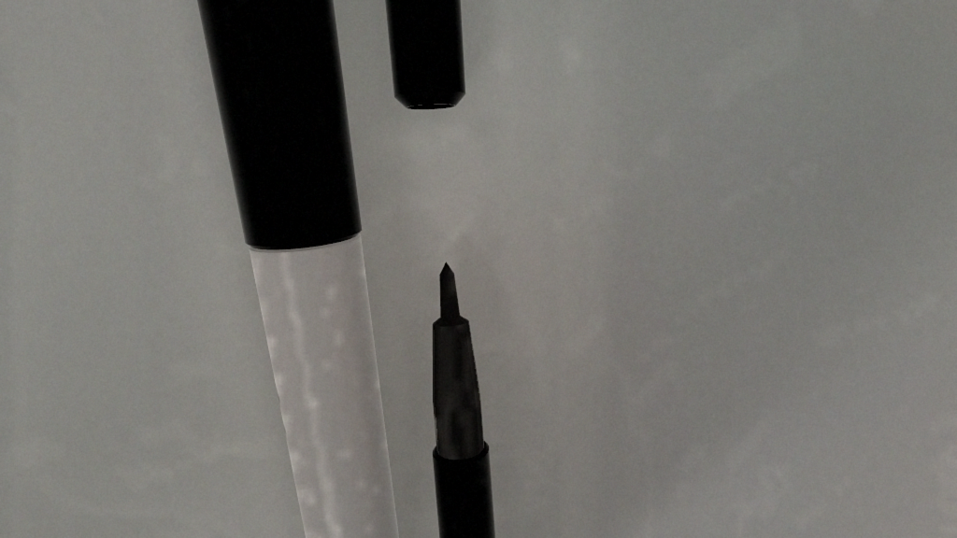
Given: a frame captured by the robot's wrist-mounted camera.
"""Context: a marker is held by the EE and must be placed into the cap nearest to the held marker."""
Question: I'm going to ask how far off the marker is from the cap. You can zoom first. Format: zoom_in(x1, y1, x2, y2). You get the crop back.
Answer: zoom_in(140, 0, 650, 510)
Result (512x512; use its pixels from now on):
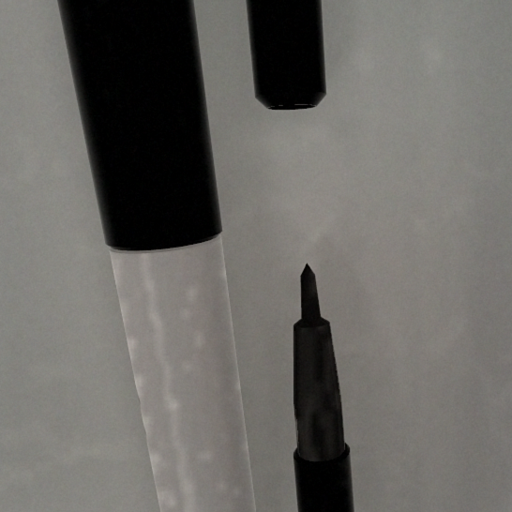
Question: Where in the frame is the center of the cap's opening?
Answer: (291, 107)
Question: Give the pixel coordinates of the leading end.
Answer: (306, 262)
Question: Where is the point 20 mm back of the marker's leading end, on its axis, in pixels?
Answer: (316, 382)
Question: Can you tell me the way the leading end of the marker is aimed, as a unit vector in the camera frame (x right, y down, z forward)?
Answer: [-0.07, -0.99, -0.09]
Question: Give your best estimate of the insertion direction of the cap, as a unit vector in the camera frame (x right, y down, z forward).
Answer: [-0.05, -0.96, -0.26]
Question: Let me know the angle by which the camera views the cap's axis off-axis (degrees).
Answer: 84.6
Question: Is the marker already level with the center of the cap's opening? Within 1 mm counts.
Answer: No
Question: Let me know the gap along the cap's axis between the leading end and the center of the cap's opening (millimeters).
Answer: 24
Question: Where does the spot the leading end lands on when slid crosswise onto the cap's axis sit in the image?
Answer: (303, 265)
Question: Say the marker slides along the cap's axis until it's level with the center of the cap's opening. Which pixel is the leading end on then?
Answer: (295, 108)
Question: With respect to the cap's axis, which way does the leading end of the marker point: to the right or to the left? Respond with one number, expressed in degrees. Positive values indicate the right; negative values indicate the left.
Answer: -0.3
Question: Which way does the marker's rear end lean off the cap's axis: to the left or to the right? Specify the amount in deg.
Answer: 0.3 deg right
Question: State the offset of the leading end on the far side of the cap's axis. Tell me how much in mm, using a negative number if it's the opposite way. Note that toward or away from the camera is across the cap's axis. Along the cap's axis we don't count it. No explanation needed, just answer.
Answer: +2
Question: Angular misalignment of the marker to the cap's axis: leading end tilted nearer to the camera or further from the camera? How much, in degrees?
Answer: 10.0 deg further
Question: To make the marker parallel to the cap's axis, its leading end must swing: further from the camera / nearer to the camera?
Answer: Nearer
